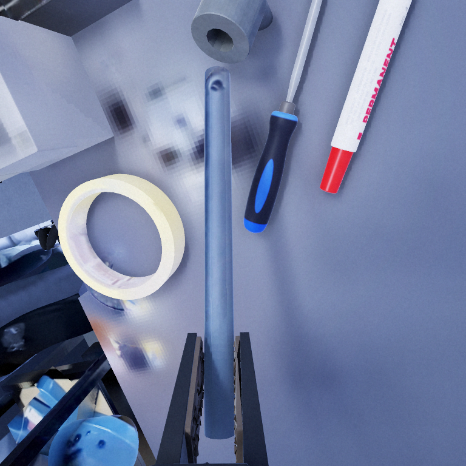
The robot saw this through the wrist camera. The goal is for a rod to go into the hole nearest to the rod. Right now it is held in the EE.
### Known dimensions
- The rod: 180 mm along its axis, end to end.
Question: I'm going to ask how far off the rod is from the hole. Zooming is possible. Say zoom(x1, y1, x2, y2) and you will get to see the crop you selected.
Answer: zoom(90, 0, 270, 180)
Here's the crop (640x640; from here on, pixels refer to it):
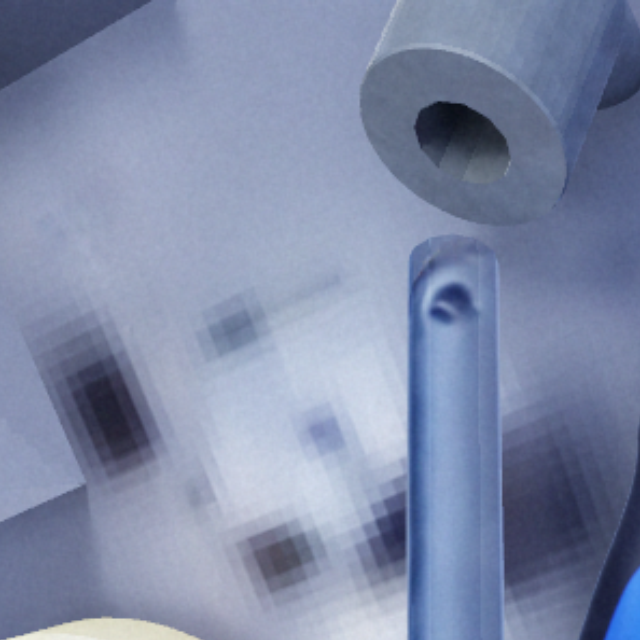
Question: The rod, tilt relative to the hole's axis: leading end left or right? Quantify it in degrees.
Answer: Left, 19°
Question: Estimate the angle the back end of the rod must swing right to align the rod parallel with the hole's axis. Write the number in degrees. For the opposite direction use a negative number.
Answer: -19
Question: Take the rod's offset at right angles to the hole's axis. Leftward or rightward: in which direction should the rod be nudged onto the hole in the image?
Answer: Leftward
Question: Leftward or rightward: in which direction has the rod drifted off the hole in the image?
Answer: Rightward
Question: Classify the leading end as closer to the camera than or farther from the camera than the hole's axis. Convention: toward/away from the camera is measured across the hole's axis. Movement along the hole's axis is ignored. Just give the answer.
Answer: Farther
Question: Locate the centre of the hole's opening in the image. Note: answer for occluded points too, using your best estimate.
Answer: (462, 144)
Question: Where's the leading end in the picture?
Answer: (453, 264)
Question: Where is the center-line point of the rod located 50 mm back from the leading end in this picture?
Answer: (455, 567)
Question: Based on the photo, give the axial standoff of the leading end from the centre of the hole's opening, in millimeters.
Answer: 17 mm
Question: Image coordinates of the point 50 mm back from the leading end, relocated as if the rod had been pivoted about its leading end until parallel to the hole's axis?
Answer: (338, 547)
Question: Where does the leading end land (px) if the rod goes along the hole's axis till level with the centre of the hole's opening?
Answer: (489, 174)
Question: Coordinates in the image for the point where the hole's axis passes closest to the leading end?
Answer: (425, 235)
